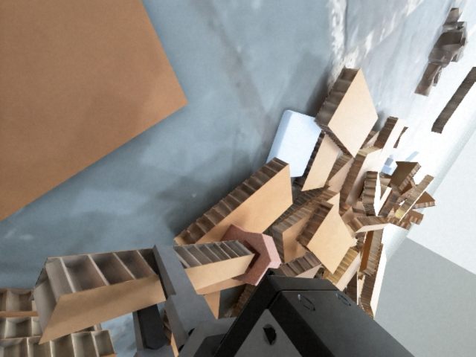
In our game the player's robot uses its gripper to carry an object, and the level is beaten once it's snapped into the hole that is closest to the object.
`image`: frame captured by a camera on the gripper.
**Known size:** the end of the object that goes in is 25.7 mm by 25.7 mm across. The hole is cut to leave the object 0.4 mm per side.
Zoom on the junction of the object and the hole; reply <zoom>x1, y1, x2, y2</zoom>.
<zoom>180, 220, 280, 320</zoom>
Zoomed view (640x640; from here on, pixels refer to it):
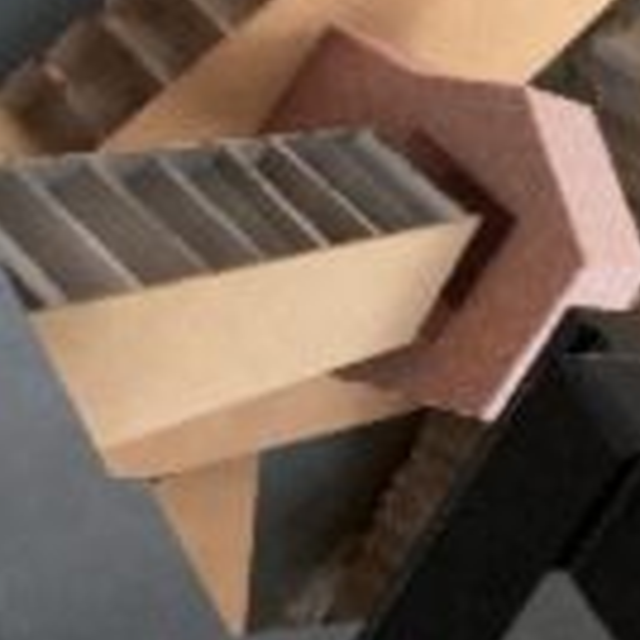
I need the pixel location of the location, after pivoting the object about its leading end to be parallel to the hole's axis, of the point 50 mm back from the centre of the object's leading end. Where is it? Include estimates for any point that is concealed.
[216, 210]
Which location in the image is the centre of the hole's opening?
[425, 231]
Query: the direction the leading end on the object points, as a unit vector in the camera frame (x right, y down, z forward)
[0.54, 0.18, 0.82]
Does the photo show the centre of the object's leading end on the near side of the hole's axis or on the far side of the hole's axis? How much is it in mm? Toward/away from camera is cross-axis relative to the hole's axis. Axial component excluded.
Far side, 3.6 mm
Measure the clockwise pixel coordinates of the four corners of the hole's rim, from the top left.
[417, 124], [518, 219], [432, 346], [337, 242]
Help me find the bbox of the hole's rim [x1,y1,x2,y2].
[337, 124, 518, 346]
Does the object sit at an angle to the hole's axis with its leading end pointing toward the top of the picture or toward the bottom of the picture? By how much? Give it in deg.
Up, 9 degrees
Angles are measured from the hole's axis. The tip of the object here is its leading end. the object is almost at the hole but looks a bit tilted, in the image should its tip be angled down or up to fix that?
its tip should be angled down.
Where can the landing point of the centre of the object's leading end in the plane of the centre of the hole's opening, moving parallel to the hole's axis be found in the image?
[407, 233]
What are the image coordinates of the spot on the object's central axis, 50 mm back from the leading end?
[215, 269]
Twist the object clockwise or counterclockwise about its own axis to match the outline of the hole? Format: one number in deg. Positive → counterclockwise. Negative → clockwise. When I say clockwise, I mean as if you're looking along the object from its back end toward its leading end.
-2
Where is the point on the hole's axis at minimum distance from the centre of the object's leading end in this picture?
[410, 229]
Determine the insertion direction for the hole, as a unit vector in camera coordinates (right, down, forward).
[0.54, 0.34, 0.77]
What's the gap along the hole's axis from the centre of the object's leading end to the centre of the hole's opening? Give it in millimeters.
4.9 mm
